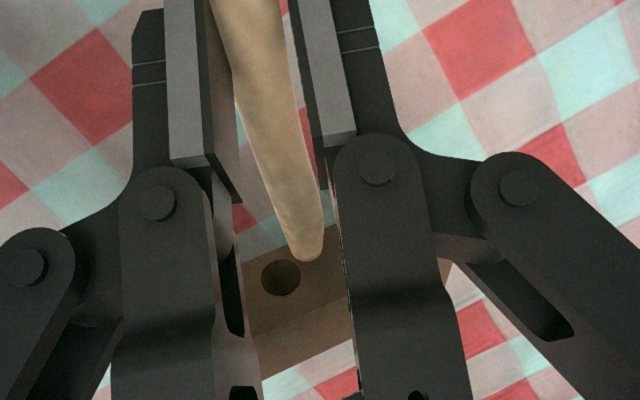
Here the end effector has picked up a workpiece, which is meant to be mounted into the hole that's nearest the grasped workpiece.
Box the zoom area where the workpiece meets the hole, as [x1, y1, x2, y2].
[210, 140, 400, 330]
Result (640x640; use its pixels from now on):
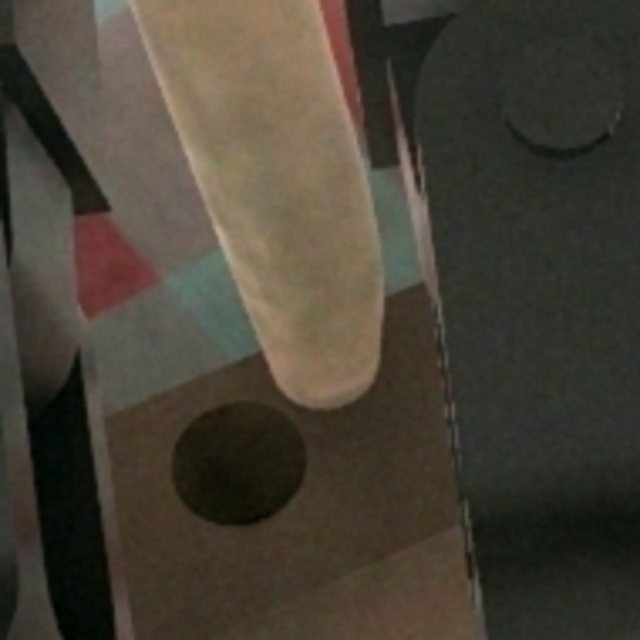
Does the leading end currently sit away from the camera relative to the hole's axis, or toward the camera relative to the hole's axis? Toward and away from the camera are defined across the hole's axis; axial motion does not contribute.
Away
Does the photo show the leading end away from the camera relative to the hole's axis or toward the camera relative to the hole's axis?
Away
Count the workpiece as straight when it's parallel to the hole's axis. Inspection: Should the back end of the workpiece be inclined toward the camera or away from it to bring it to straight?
The back end should be inclined 4° away from the camera.
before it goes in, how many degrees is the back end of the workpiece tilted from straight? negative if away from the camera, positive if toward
+4°
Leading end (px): (325, 358)
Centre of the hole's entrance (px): (238, 462)
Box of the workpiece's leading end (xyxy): [270, 308, 380, 410]
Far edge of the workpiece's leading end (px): (312, 310)
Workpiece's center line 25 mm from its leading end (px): (304, 261)
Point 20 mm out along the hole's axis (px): (215, 385)
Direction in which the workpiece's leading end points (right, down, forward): [0.06, 0.47, 0.88]
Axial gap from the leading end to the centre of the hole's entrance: 11 mm
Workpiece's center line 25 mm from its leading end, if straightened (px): (304, 245)
